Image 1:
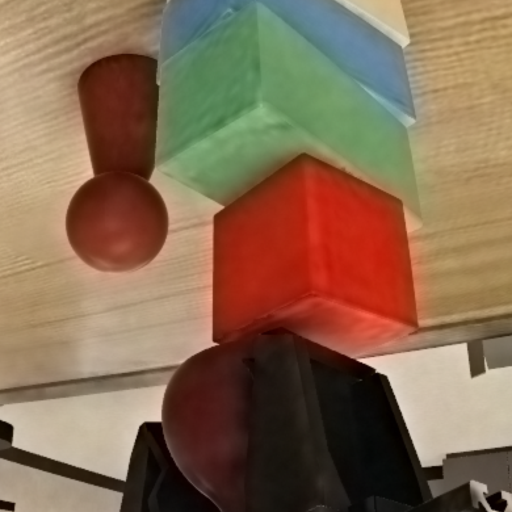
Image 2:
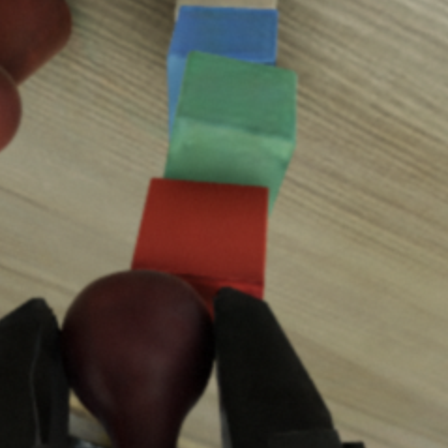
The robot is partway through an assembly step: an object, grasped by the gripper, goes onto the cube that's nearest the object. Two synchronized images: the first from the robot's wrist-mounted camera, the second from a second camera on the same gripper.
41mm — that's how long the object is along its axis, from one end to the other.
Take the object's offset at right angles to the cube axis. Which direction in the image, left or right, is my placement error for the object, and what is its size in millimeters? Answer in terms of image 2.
Left, 14.0 mm
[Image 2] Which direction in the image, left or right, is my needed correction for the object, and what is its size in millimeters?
Right, 14.0 mm
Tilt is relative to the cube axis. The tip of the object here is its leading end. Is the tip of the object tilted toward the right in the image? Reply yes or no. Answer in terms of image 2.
no
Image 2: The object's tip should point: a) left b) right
b
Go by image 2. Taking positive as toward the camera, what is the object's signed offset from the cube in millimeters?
+6.9 mm
